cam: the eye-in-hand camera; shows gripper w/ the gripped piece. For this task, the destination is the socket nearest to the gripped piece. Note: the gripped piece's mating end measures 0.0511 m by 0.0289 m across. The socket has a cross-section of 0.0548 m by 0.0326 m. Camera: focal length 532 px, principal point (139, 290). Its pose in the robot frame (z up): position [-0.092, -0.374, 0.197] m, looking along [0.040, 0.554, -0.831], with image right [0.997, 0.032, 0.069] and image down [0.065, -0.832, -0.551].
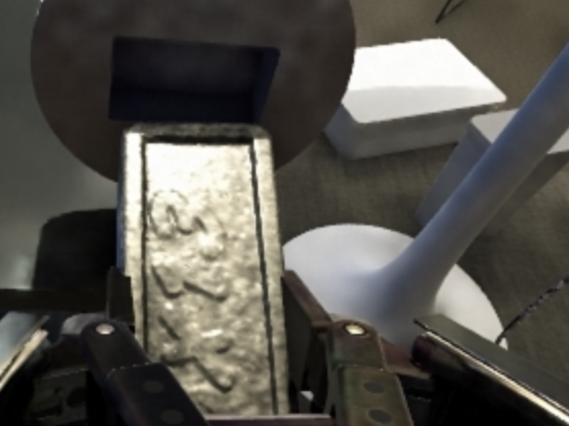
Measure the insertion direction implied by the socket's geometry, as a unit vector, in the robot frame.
[0.00, 1.00, 0.00]
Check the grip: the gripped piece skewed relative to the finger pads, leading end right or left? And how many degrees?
0°
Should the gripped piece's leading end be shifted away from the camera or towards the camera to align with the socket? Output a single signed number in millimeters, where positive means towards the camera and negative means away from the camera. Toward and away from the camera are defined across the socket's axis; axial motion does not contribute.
17.3
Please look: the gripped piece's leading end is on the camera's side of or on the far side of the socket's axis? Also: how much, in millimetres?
Far side, 17.3 mm
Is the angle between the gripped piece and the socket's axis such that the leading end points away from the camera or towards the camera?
Towards
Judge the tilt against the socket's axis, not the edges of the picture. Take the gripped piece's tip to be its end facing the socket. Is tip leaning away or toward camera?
toward
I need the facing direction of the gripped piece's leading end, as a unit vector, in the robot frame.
[-0.06, 0.96, 0.27]
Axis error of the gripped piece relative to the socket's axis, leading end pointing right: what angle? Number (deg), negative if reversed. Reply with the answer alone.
-1
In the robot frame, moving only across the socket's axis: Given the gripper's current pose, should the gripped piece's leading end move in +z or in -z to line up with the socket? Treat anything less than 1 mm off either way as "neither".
+z
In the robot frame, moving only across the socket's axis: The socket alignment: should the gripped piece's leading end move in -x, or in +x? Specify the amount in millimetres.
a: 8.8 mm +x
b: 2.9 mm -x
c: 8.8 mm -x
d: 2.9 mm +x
b
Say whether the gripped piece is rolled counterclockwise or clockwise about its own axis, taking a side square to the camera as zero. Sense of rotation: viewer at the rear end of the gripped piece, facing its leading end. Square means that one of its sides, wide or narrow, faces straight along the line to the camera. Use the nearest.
Clockwise
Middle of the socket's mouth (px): (188, 86)
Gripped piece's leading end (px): (190, 142)
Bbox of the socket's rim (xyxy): [107, 34, 282, 131]
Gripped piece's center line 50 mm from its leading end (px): (196, 274)
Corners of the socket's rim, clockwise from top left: (109, 34), (282, 48), (256, 131), (107, 119)
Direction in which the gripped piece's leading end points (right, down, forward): [-0.01, -0.95, 0.30]
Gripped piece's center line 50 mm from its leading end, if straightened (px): (193, 253)
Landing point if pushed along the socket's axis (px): (189, 127)
